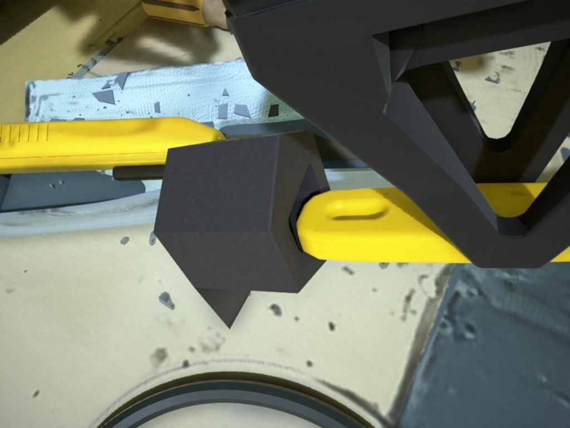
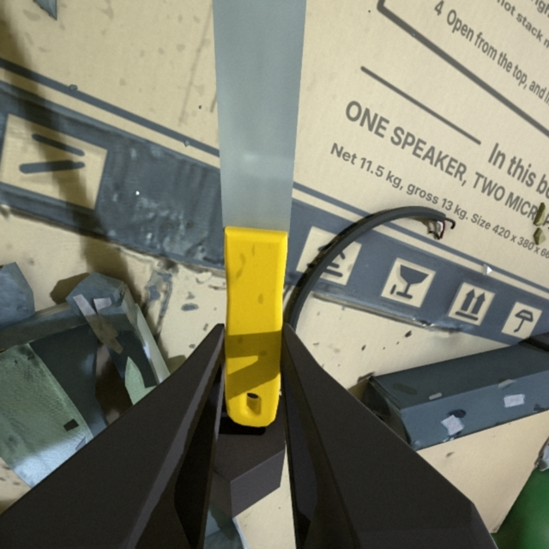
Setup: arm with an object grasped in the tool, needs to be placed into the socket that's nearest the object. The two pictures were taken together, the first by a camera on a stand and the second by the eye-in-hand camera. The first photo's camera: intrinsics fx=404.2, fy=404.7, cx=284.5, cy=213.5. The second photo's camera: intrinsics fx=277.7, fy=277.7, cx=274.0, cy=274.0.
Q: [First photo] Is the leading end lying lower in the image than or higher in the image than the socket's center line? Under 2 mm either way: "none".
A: lower

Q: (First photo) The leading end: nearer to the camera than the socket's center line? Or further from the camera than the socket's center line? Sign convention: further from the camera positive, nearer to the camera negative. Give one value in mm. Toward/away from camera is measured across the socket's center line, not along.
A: -4.6

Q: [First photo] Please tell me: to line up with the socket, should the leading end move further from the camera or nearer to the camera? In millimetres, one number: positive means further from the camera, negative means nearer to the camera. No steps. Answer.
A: 4.6

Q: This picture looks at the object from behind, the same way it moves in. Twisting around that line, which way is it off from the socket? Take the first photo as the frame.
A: Clockwise.

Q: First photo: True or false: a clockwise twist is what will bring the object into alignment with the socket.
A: False
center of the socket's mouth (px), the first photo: (306, 206)
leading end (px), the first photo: (302, 223)
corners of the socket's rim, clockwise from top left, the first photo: (310, 160), (321, 194), (301, 256), (286, 221)
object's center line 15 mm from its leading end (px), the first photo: (350, 223)
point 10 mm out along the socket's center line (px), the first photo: (336, 205)
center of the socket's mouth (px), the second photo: (237, 419)
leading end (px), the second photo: (251, 418)
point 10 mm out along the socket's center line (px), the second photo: (237, 407)
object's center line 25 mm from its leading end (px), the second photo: (252, 385)
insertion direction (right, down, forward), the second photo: [-0.06, 0.85, 0.53]
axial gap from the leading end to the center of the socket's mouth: 0.4 mm
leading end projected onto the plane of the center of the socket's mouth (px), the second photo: (251, 418)
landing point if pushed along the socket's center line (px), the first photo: (301, 223)
